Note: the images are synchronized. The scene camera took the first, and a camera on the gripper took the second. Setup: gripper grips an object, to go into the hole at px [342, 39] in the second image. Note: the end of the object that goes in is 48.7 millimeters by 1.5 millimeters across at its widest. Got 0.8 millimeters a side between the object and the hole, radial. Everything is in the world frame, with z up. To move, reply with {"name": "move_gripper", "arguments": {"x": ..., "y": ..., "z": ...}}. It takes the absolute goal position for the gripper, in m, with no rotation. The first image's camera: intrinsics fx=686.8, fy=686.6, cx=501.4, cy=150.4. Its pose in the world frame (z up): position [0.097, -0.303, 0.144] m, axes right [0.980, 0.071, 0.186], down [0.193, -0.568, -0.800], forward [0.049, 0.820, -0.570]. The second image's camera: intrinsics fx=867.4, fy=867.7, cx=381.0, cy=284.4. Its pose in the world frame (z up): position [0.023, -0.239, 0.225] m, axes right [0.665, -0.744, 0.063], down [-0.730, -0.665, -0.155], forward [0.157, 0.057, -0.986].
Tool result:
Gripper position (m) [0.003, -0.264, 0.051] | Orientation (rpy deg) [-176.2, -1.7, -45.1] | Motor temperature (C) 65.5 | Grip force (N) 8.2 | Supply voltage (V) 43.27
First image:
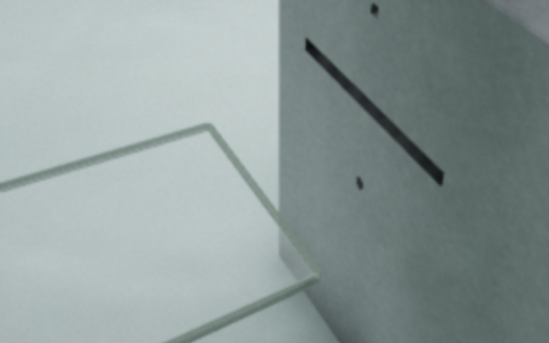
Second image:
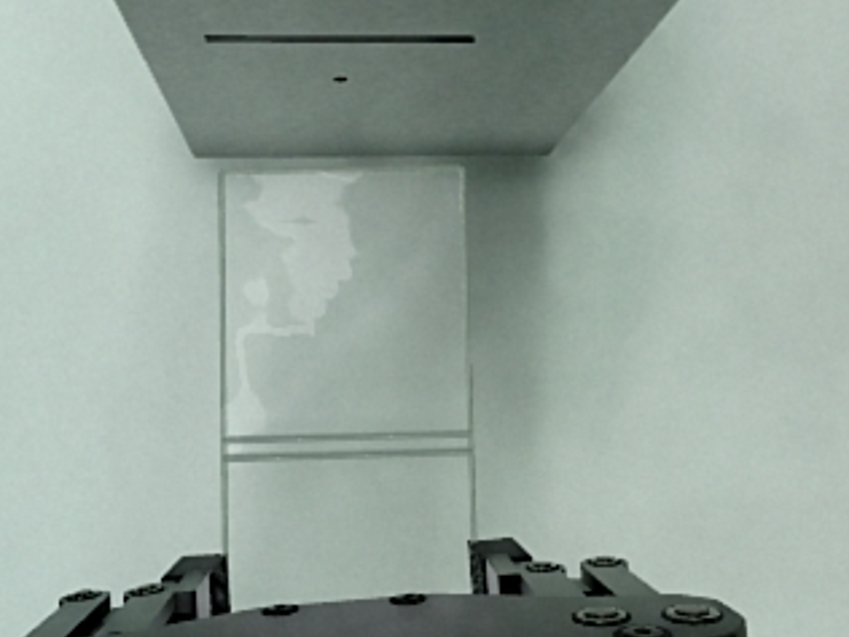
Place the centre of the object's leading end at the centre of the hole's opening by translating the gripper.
{"name": "move_gripper", "arguments": {"x": 0.018, "y": -0.250, "z": 0.065}}

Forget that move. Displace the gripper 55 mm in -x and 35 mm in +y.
{"name": "move_gripper", "arguments": {"x": -0.052, "y": -0.229, "z": 0.051}}
